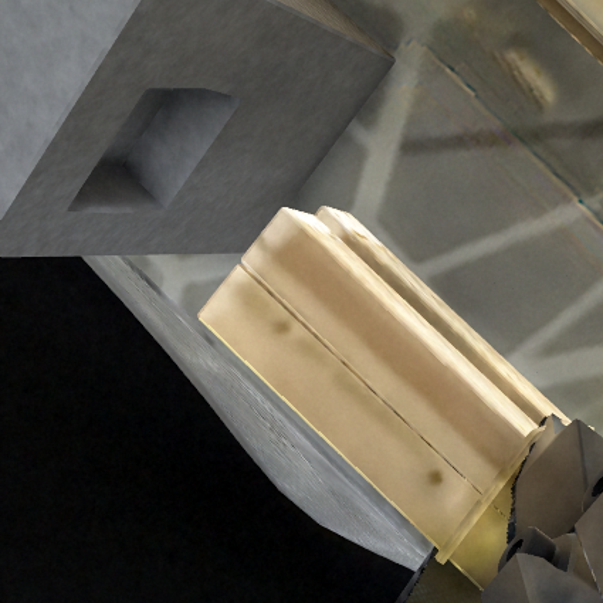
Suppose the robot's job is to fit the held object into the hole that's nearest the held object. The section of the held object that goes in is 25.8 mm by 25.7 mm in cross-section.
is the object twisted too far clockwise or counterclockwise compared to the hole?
clockwise
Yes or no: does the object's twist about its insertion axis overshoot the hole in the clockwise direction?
Yes
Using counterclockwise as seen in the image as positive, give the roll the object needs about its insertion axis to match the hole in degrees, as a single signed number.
5
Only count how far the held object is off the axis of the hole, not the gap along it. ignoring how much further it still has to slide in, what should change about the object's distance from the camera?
make it farther
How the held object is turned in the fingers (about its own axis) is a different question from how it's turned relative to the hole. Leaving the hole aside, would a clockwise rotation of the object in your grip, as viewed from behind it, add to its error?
Yes
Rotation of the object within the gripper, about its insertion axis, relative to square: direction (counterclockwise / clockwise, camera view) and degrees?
clockwise, 7°
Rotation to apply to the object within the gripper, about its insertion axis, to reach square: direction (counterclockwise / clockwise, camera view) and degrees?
counterclockwise, 7°
